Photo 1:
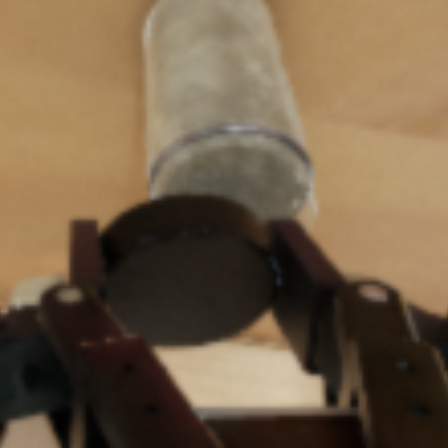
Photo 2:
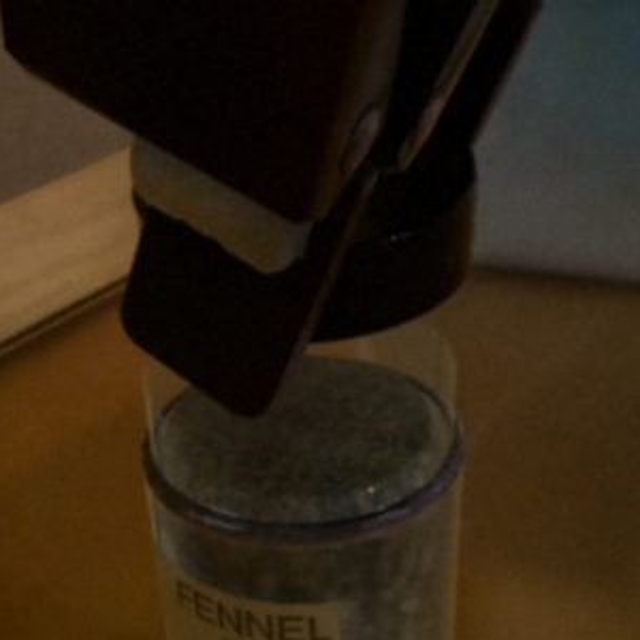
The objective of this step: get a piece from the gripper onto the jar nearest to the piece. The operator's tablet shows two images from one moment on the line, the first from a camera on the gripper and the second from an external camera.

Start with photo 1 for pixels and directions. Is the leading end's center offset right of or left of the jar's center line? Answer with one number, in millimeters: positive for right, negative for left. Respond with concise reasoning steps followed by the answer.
Leading end at (179, 257), jar at (233, 220)
Gap along the axis ≈ 8.8 mm
Pushed straight on, it lands at (177, 230)
Its miss has a component of 56.8 px left
Scale that way ≈ 3.98 px/mm
Offset = 56.8 / 3.98 = 14.3 mm
Final answer: -14.3
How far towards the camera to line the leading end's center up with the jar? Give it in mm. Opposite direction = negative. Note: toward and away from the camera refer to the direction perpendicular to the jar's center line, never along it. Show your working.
Photo 1: leading end at (179, 257), jar at (233, 220)
Photo 2: leading end at (306, 253), jar at (297, 362)
Let g be the gap along the axis, d the offset away from photo 1's camera, and s the offset to the right in photo 1
s ≈ -14.3 mm
In photo 1 it looks 7.5 mm out along the axis: 0.75 g + 0.66 d + 0.04 s = 7.5
In photo 2 it looks 2.1 mm across the axis (right is positive): -0.96 d - 0.29 s = 2.1
Solving: g = 8.9 mm, d = 2.1 mm
Final answer: +2.1
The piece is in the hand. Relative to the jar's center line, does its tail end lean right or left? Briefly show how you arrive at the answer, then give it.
Leading end at (179, 257)
10 mm back along its center line: (185, 288)
If it were straight, that would be at (181, 289)
The difference has a component of 4.2 px right
At about 4.23 px/mm, that's 4.2 / 4.23 = 1.0 mm
Its tail end leans asin(1.0 / 10) = 6° that way, so its leading end points left
Final answer: Right
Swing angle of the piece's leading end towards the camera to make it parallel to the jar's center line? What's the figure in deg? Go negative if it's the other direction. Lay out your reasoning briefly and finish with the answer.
If it were straight, the piece would be seen about 51° from end-on
It's seen about 50° from end-on
Its tail end leans 51 - 50 = 1° closer to the camera, so its leading end points farther from the camera
Final answer: +1
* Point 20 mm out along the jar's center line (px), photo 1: (242, 284)
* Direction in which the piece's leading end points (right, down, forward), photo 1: [-0.02, -0.68, 0.73]
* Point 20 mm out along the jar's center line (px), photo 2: (289, 214)
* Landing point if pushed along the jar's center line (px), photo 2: (309, 312)
